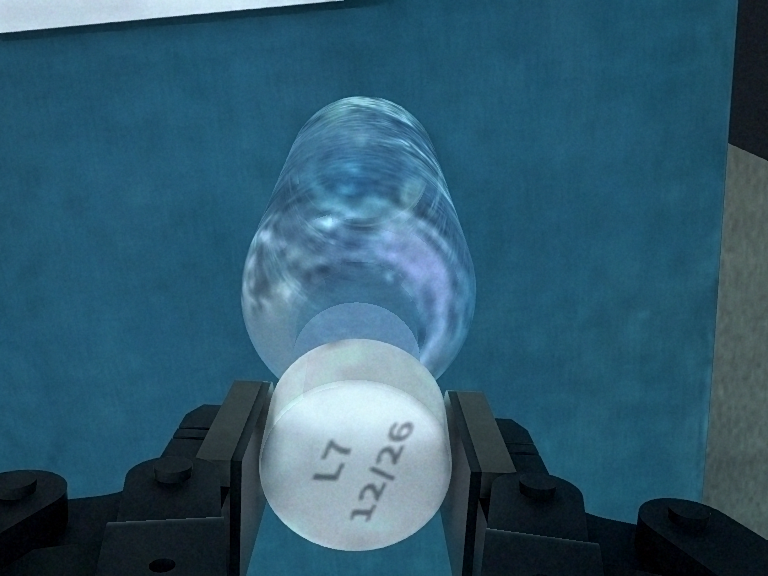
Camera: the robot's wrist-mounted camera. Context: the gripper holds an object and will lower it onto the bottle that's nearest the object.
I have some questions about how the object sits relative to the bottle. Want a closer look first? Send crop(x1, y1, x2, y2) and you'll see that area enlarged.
crop(190, 240, 510, 560)
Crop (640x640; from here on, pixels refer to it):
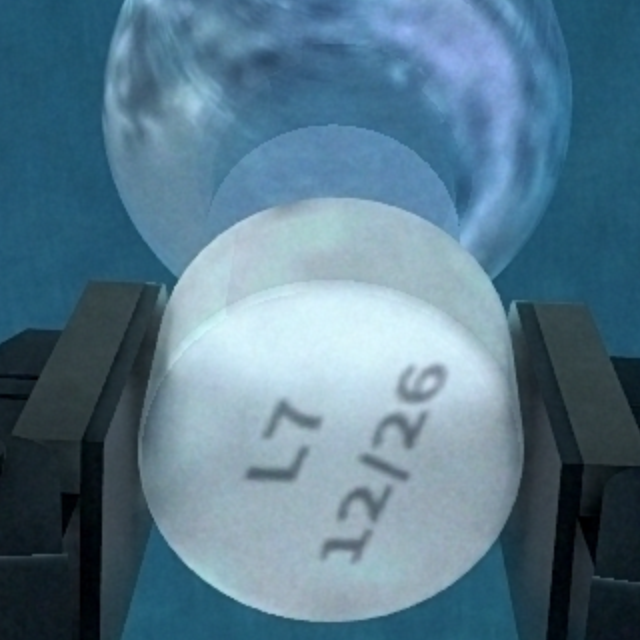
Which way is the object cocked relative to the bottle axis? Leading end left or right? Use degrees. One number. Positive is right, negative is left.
0.3
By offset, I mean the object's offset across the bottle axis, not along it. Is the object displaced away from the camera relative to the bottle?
Yes
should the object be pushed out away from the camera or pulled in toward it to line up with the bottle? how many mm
pulled in toward the camera, 2 mm
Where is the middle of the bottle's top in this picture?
[333, 244]
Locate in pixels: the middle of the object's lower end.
[335, 359]
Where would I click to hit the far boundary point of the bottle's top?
[331, 359]
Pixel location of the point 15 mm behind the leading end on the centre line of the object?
[333, 445]
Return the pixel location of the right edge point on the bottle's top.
[461, 245]
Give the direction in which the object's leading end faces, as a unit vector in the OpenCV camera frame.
[-0.02, -0.32, 0.95]
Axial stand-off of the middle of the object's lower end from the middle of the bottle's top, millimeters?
20 mm
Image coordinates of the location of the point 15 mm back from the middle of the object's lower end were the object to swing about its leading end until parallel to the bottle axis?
[334, 449]
